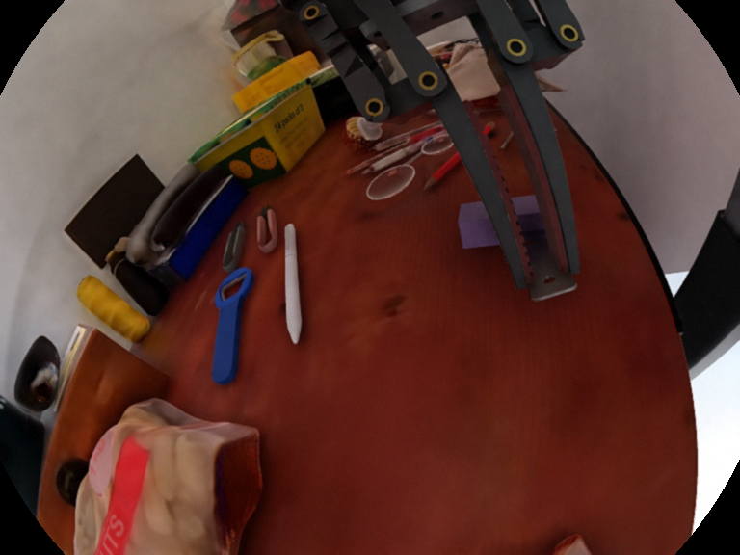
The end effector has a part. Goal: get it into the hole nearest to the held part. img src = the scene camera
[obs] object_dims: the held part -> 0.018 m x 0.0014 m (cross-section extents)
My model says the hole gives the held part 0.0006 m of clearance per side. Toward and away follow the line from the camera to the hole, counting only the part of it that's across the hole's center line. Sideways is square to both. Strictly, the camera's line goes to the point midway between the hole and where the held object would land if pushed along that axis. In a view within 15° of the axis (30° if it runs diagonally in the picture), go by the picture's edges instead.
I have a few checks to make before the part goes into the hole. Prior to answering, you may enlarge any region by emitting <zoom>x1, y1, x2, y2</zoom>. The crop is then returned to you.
<zoom>460, 200, 590, 330</zoom>
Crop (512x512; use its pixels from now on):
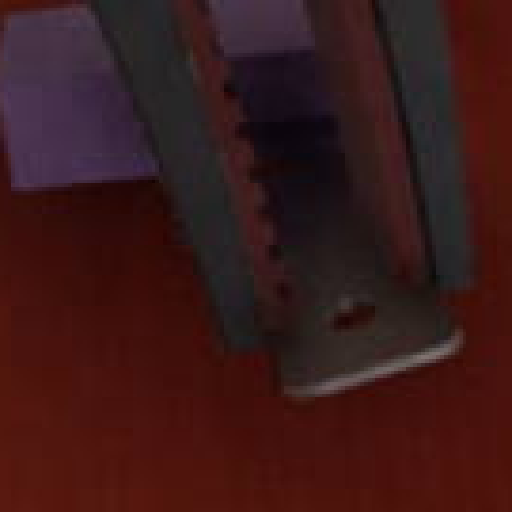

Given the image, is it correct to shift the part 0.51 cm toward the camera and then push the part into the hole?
Not yet. Tilt the part's rear end 3.3 degrees left and 4.2 degrees away from the camera, pivoting on its leading end. Twist it 12.1 degrees clockwise, as seen from its rear end. Then make that move, and push it straight in.
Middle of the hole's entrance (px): (270,131)
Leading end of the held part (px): (285,172)
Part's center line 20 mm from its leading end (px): (317,239)
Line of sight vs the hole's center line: 25.6 degrees
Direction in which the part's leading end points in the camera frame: [0.33, -0.46, 0.82]
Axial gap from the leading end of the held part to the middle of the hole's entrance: 0.19 cm
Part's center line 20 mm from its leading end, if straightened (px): (311,254)
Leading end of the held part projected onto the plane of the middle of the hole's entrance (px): (283,166)
